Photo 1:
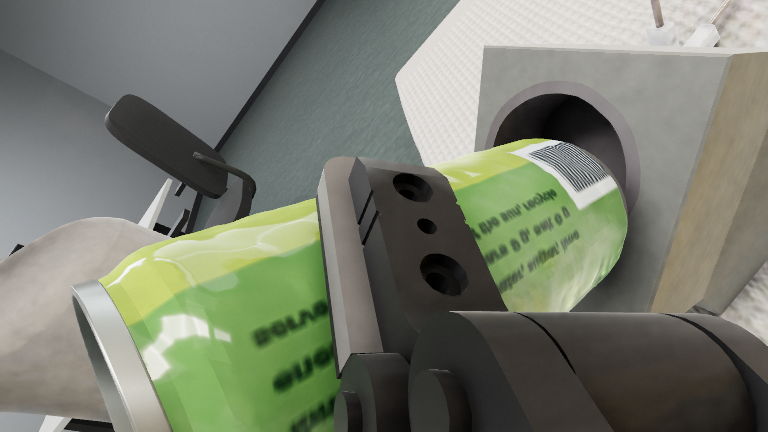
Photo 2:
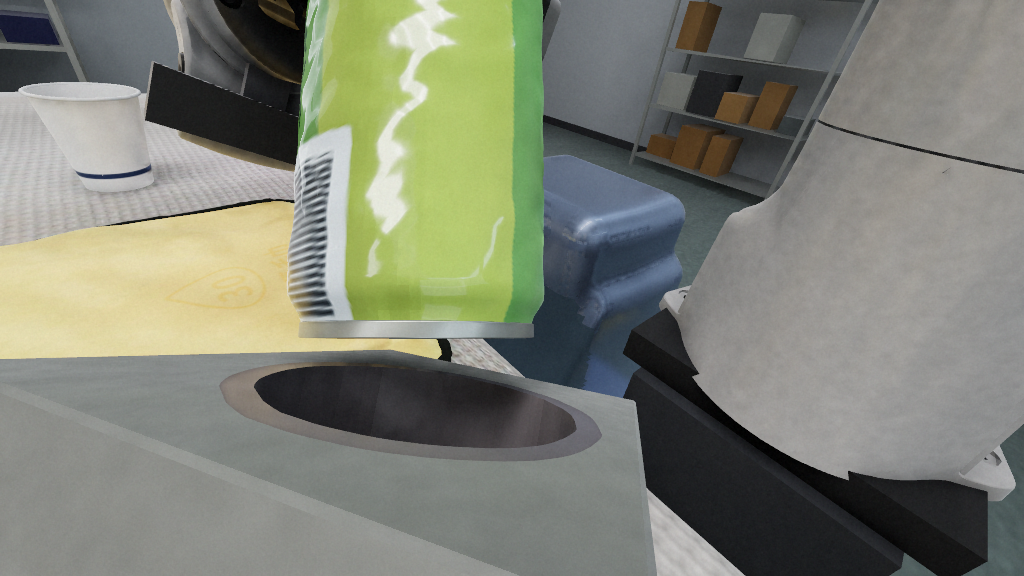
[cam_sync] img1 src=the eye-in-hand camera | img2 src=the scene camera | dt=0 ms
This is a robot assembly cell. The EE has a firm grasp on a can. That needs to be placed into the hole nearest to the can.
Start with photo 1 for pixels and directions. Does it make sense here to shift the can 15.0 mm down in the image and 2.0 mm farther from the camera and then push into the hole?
No. That move goes the wrong way. Swing the can's tail end 4° up in the image and 9° farther from the camera, pivoting on its leading end. Move the can 15.0 mm up in the image and 2.0 mm farther from the camera. Then guide it straight in.
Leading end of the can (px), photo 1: [550, 211]
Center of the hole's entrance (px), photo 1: [548, 170]
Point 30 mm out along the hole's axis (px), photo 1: [496, 185]
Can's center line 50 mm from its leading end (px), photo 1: [472, 255]
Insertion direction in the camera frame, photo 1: [0.82, -0.23, 0.52]
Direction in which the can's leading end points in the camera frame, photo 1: [0.72, -0.26, 0.65]
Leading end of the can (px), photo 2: [423, 337]
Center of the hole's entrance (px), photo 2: [428, 395]
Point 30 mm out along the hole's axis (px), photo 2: [456, 246]
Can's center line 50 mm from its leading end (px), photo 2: [429, 136]
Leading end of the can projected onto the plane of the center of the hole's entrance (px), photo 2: [415, 379]
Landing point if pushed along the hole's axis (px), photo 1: [566, 205]
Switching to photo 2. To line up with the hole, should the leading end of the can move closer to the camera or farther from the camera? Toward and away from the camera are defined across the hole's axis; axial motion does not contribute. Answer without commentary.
Closer
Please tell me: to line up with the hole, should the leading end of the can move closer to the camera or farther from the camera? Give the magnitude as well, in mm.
Closer, 14.8 mm
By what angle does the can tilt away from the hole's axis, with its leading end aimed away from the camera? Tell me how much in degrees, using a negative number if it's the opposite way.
-3
